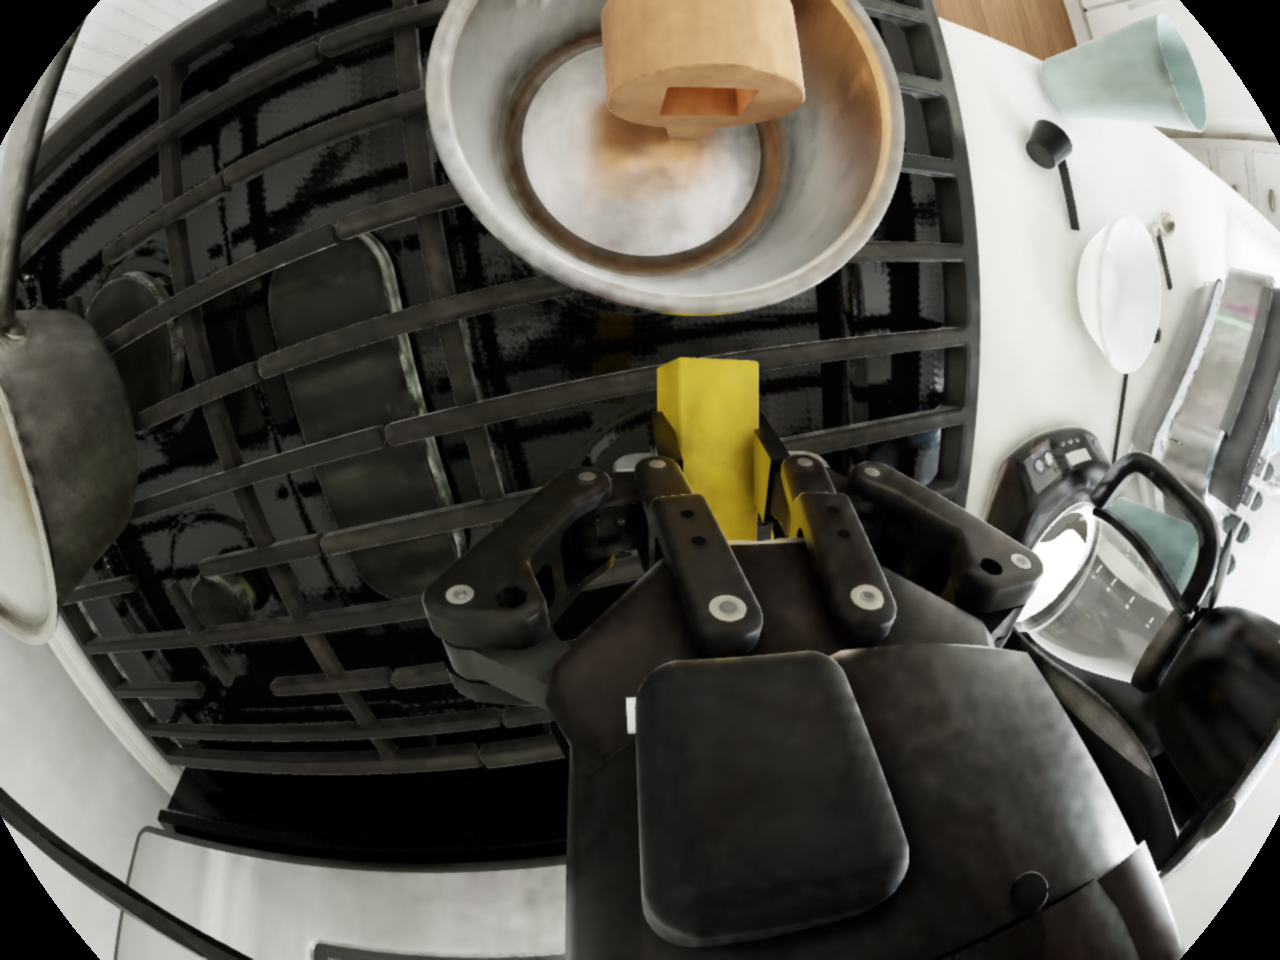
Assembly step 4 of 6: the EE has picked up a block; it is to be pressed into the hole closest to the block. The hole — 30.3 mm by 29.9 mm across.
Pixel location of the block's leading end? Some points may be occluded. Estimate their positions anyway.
(705, 363)

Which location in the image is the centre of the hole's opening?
(706, 102)

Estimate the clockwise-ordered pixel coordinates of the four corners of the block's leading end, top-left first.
(656, 367), (678, 356), (759, 360), (727, 369)

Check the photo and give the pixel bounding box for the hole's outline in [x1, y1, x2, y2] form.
[659, 87, 760, 116]

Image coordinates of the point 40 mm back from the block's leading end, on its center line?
(705, 482)

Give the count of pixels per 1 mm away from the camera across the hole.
0.9

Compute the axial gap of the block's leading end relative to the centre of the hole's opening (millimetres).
93.7 mm

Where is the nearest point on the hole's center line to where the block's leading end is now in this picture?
(721, 357)

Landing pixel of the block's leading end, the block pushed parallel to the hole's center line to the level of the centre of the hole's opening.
(688, 92)

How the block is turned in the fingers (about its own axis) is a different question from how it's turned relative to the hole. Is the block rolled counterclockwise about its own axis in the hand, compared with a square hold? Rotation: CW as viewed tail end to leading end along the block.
No

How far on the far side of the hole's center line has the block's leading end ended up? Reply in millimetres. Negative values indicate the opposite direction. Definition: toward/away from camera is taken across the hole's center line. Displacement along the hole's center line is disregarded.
-11.0

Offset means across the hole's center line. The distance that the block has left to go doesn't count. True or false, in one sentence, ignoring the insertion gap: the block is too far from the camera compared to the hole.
False, it is not too far from the camera.

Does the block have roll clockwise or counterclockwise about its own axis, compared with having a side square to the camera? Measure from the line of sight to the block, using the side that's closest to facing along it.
Clockwise

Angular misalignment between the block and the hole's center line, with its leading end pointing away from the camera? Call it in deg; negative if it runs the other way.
17

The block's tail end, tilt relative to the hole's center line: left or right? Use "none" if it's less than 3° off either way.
none

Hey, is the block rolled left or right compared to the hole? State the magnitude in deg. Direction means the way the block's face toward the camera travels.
Right, 10°

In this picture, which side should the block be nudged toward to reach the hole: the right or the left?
It should be nudged toward the right.

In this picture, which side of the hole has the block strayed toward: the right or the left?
It has strayed toward the left.

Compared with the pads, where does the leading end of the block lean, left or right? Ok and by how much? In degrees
Right, 1°
